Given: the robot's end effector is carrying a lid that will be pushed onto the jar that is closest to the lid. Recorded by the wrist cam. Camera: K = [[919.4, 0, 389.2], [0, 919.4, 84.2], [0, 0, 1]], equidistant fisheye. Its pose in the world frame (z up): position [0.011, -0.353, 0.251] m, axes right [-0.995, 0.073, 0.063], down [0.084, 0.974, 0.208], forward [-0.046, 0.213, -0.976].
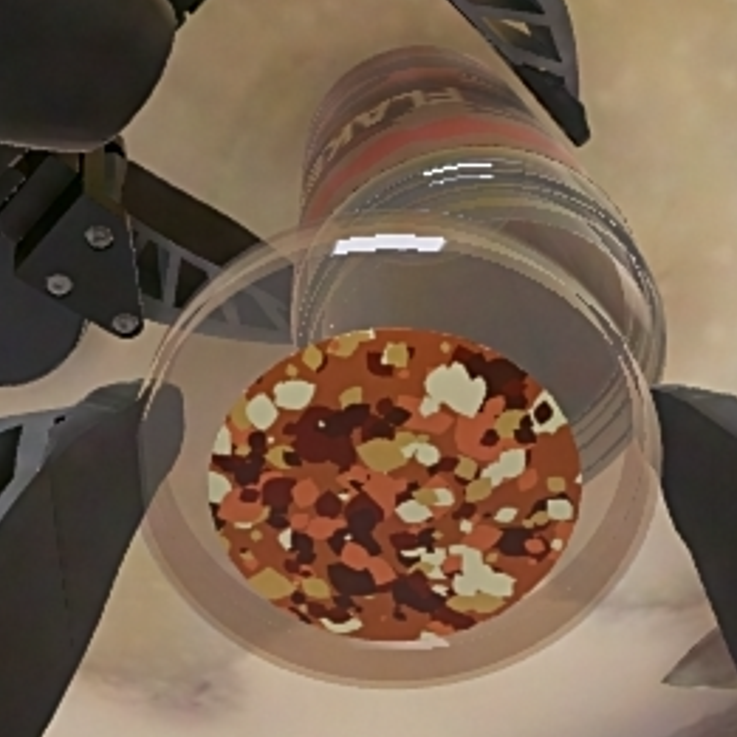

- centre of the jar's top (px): (492, 380)
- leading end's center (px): (394, 452)
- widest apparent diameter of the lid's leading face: 502 px
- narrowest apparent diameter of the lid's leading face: 437 px
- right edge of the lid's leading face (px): (643, 395)
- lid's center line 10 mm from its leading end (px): (395, 491)
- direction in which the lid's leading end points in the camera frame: [0.00, -0.09, 1.00]
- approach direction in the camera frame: [-0.06, -0.21, 0.98]

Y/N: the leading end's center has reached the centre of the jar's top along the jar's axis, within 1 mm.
no
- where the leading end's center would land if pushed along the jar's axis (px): (383, 360)
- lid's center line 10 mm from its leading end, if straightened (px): (400, 499)

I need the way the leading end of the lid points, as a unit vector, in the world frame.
[-0.05, 0.12, -0.99]

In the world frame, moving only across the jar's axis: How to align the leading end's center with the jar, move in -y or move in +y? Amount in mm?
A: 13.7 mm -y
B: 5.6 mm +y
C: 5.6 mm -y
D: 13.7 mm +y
B

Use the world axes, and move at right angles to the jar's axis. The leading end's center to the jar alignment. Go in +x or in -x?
-x

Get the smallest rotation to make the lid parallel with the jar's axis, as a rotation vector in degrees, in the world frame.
[-7, -3, 0]

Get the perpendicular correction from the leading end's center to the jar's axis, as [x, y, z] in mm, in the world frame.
[-16.7, 5.6, 0.0]

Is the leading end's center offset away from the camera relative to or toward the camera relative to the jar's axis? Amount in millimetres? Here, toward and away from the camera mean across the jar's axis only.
toward, 7.9 mm

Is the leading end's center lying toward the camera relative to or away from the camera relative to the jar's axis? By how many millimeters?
toward, 7.9 mm

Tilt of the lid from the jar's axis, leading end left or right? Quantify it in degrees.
right, 2 deg

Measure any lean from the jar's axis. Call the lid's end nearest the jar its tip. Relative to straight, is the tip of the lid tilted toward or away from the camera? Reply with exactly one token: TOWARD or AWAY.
AWAY

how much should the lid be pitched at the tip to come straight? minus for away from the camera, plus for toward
+7°
